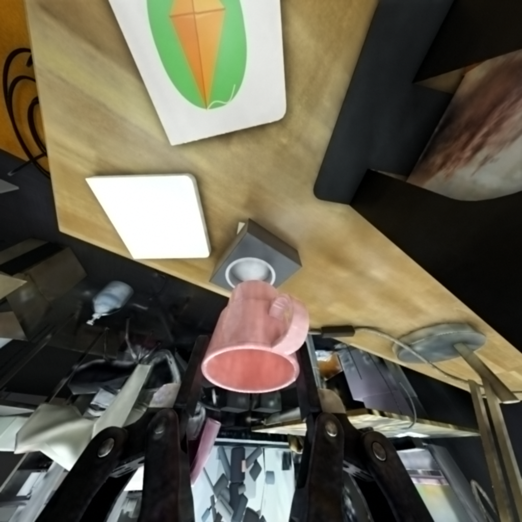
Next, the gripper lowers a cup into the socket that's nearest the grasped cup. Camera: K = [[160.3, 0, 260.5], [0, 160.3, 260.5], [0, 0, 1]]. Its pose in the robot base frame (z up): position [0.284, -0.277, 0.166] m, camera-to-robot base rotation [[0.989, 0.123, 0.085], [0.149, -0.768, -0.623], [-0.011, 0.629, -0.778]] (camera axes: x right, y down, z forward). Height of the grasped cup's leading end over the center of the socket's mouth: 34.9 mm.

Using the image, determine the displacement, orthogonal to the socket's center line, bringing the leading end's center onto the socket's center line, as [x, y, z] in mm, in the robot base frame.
[-5.9, -7.1, 0.0]
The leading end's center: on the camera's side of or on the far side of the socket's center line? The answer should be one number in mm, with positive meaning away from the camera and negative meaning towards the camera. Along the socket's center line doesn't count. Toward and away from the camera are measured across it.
-6.7
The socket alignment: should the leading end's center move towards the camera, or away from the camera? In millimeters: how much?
away, 6.7 mm
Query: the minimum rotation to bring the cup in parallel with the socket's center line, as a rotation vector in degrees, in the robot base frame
[6, 1, 0]
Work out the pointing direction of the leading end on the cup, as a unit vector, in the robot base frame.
[0.02, -0.11, -0.99]
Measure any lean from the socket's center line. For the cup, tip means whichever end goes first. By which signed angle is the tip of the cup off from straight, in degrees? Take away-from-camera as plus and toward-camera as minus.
+6°
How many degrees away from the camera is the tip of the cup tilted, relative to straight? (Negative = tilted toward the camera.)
6°
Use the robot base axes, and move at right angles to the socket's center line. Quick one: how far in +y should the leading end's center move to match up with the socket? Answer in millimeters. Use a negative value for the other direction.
-7.1
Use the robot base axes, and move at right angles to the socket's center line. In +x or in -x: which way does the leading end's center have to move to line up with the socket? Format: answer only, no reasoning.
-x
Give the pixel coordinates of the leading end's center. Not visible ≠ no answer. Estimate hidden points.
(255, 297)
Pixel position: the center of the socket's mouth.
(250, 277)
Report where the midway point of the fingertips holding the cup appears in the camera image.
(252, 337)
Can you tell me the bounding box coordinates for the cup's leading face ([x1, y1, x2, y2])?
[231, 279, 279, 313]
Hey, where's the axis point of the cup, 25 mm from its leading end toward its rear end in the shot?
(253, 319)
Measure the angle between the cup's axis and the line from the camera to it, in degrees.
46 deg
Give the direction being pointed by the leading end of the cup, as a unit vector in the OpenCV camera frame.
[0.01, -0.54, 0.84]
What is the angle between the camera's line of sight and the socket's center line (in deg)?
45 deg
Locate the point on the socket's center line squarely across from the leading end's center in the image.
(248, 301)
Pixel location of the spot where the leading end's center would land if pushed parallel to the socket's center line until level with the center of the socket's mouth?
(256, 273)
